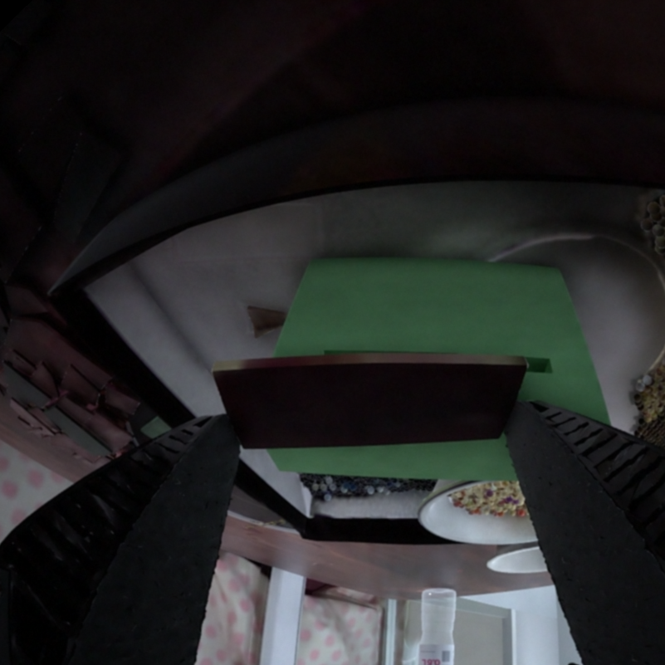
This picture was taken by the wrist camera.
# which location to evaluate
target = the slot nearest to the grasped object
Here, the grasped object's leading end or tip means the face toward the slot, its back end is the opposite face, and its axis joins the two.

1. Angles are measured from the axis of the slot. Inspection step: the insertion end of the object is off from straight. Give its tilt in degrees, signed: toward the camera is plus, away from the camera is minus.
7°

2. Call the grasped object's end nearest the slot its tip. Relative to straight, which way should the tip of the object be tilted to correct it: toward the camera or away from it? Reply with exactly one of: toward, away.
away

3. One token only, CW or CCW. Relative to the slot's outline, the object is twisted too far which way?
CCW

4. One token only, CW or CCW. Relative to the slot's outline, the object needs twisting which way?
CW

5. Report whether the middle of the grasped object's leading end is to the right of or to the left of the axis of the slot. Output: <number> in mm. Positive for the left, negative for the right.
+17

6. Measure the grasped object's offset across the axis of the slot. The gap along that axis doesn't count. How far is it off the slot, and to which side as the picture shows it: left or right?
17 mm to the left

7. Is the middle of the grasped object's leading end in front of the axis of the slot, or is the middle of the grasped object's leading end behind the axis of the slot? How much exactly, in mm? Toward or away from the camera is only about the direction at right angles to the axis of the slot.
26 mm in front

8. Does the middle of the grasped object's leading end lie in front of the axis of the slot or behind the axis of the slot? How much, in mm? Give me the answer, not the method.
26 mm in front
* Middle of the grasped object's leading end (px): (370, 442)
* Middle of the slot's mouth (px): (437, 359)
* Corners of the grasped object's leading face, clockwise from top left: (245, 441), (495, 434), (497, 442), (243, 450)
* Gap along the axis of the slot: 2 mm
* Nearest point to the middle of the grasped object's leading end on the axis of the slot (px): (437, 355)
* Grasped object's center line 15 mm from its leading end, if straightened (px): (363, 402)
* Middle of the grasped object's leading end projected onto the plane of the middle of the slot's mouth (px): (371, 446)
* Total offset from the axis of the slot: 31 mm
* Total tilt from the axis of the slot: 8°
